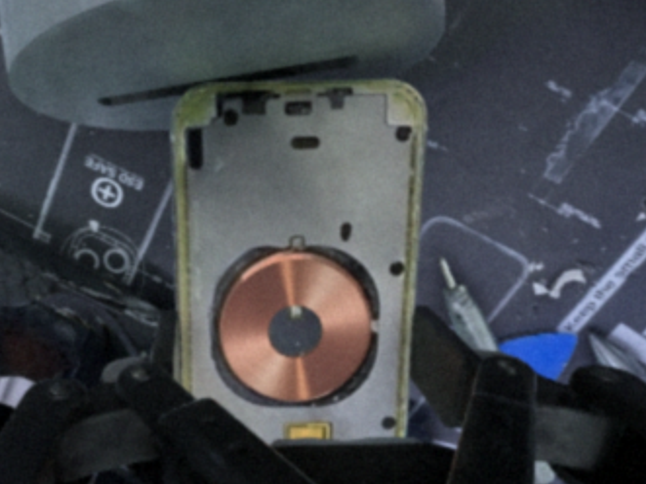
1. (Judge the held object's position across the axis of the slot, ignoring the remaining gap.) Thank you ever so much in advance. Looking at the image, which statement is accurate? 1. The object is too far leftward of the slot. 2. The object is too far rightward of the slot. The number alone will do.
2
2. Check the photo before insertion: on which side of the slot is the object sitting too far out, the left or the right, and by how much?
The right, 22.2 mm
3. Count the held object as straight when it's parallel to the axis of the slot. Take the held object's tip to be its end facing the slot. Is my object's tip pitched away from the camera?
No.
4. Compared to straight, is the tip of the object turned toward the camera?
Yes
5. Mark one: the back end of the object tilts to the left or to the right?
left
